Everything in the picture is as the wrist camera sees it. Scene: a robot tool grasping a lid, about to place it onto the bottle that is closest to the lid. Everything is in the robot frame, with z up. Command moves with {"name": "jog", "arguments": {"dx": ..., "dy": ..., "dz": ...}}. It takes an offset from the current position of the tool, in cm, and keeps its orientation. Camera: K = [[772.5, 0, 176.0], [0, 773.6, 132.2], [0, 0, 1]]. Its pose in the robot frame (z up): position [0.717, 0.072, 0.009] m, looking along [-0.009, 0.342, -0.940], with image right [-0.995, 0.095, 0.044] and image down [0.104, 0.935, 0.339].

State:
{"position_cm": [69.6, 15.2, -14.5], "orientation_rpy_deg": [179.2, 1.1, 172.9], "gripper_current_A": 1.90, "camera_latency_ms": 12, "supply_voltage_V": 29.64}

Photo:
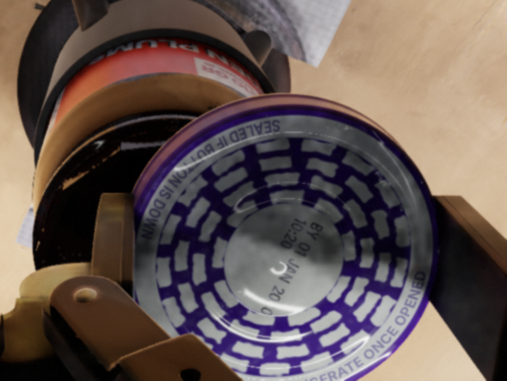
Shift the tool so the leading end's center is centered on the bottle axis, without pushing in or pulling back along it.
{"name": "jog", "arguments": {"dx": 2.3, "dy": 0.6, "dz": 0.0}}

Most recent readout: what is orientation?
[179.2, 1.1, 172.9]

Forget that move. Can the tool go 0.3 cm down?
{"name": "jog", "arguments": {"dx": 0.0, "dy": 0.0, "dz": -0.3}}
